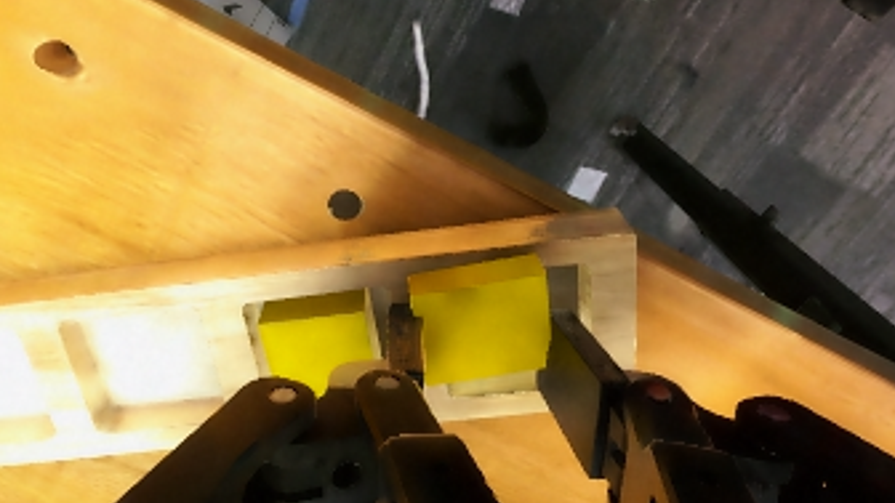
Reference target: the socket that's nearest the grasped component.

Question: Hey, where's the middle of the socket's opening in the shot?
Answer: (514, 333)

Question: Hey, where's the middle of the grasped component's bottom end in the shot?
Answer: (477, 308)

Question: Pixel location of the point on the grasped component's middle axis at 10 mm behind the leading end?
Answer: (483, 331)

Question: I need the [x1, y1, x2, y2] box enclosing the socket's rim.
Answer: [431, 261, 592, 399]

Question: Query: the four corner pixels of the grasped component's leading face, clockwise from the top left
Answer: (405, 274), (535, 252), (546, 341), (423, 361)

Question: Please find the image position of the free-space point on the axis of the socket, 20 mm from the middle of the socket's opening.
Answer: (529, 384)

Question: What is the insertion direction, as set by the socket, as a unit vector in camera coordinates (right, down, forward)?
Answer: [0.03, -0.37, 0.93]

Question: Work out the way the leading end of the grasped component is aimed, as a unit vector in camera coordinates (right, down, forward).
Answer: [0.00, -0.34, 0.94]

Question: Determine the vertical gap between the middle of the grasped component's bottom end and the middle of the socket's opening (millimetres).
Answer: 4 mm

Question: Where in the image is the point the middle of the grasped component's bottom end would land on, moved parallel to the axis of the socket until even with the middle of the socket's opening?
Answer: (476, 301)

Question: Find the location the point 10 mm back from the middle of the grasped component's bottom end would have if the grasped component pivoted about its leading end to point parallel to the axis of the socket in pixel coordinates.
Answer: (482, 332)

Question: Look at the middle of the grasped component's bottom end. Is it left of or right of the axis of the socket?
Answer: Left

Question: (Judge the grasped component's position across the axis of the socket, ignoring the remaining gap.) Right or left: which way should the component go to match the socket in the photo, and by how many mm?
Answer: Right, 8 mm

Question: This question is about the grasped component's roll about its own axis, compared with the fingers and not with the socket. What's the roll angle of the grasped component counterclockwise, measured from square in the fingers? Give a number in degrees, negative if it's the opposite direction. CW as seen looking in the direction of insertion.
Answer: +13.8

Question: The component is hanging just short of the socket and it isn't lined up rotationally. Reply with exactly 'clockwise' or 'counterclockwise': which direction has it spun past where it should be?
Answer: counterclockwise

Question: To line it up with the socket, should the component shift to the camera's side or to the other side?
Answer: the other side

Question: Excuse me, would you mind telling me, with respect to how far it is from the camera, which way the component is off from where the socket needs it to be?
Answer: Too near the camera

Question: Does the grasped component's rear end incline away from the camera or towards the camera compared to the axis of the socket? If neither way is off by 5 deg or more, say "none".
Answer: none
